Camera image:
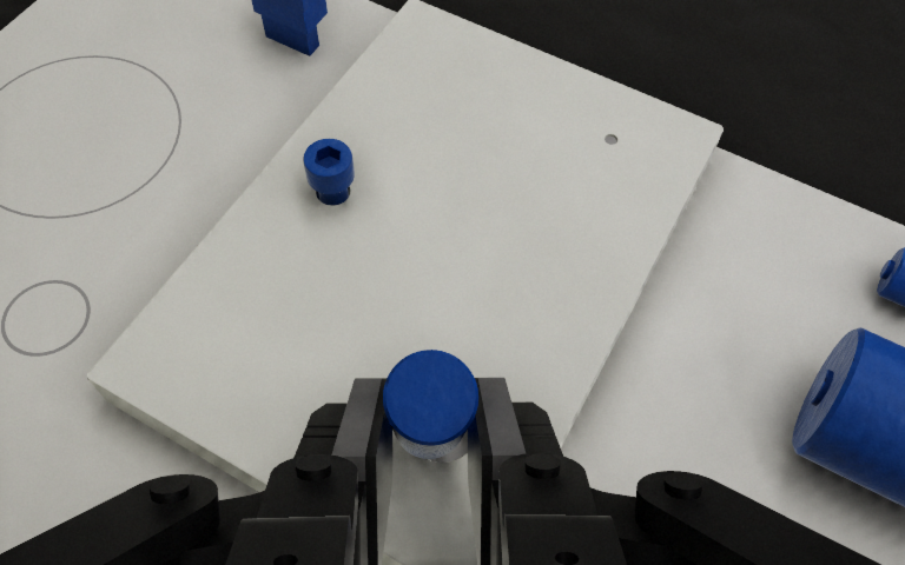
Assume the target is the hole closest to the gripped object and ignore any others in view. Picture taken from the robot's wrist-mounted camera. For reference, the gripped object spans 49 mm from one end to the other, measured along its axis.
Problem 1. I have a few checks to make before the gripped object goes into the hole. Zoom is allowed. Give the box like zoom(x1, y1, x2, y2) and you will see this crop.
zoom(250, 220, 590, 560)
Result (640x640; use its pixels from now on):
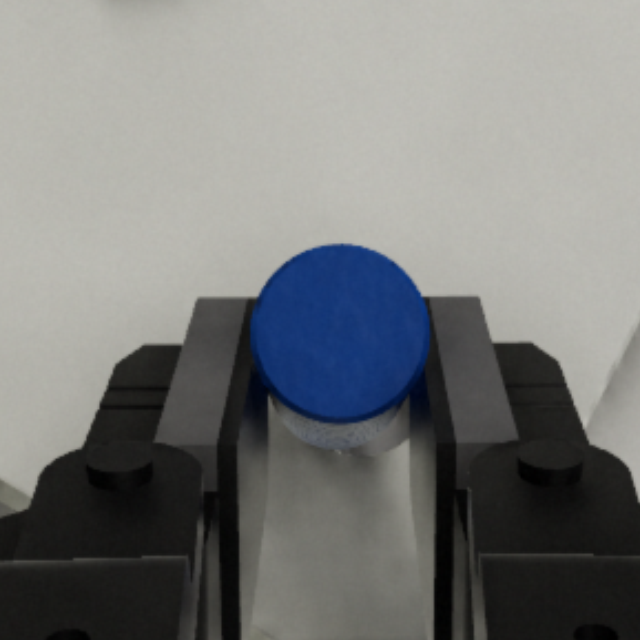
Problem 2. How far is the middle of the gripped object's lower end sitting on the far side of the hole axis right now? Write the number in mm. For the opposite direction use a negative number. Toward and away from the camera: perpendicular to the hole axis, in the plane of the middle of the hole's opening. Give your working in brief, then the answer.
Bottom at [337, 380], hole at [360, 387]
Gap along the axis ≈ 6.0 mm
Pushed straight in, it lands at [337, 398]
Its miss has a component of 12.0 px to the near side
Scale that way ≈ 7.86 px/mm
Offset = 12.0 / 7.86 = 1.5 mm
So: -1.5
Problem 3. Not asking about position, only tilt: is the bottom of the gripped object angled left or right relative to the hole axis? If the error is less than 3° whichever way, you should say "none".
none
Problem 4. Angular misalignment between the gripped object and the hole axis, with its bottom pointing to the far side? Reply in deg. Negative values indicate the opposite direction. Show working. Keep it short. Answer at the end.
If it were straight, the gripped object would be seen about 21° from end-on
It's seen about 5° from end-on
Its rear end leans 21 - 5 = 16° to the near side, so its bottom points to the far side
So: 16
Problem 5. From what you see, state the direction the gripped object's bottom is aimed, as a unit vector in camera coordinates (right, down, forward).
[-0.03, 0.25, 0.97]
